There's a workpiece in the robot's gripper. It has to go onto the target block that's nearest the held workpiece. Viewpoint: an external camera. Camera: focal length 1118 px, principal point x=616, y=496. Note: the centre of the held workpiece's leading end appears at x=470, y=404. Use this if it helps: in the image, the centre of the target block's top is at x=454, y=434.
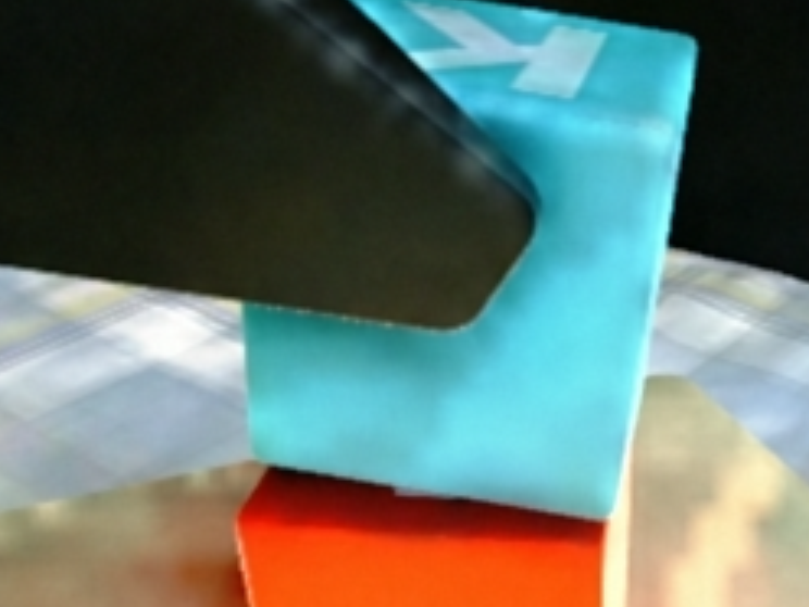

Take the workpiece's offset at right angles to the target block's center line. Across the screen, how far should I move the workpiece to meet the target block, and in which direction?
1.6 mm to the left
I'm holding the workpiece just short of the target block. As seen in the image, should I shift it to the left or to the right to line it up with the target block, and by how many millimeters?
To the left, 1.6 mm
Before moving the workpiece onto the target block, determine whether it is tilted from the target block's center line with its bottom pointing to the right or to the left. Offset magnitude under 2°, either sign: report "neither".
Left
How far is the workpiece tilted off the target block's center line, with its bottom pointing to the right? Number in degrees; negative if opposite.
-6
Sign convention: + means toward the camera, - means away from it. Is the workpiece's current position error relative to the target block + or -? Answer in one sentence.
The error is -.
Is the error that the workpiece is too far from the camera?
Yes
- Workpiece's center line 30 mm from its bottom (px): x=492, y=53
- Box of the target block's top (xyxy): [226, 347, 634, 547]
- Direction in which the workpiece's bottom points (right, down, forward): [-0.13, 0.81, 0.57]
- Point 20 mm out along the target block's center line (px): x=439, y=212
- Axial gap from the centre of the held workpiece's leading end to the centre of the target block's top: 1.5 mm
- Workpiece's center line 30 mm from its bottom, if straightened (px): x=450, y=48
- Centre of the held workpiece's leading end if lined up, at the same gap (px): x=453, y=419
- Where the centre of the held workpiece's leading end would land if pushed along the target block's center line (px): x=471, y=419
